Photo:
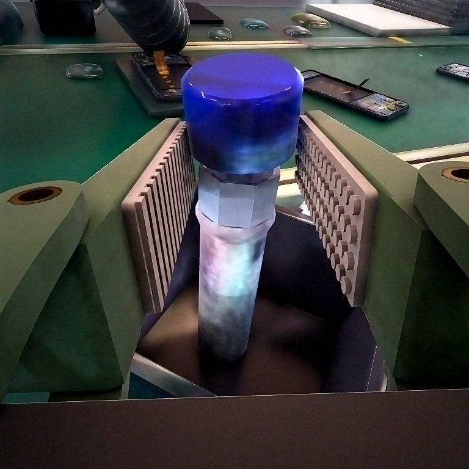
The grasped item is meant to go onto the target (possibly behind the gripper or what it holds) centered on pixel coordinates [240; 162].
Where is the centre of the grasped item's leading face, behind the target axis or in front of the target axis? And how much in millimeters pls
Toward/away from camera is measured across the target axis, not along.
in front, 2 mm
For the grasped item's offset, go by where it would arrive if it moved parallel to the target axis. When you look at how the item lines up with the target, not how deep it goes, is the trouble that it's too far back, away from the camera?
No
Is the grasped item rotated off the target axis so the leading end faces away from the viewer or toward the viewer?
away
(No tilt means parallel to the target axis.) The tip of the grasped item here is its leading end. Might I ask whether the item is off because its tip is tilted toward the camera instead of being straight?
No
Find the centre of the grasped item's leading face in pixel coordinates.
(242, 141)
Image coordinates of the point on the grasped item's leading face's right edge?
(296, 142)
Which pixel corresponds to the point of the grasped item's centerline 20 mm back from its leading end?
(242, 79)
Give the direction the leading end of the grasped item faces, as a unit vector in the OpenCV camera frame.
[0.02, 0.69, 0.73]
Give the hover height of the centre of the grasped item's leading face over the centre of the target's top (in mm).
9 mm
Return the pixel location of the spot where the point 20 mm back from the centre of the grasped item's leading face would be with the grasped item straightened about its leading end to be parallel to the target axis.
(249, 76)
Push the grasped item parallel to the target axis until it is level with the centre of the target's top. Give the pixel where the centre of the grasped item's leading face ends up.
(240, 165)
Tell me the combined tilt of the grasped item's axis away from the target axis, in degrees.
8°
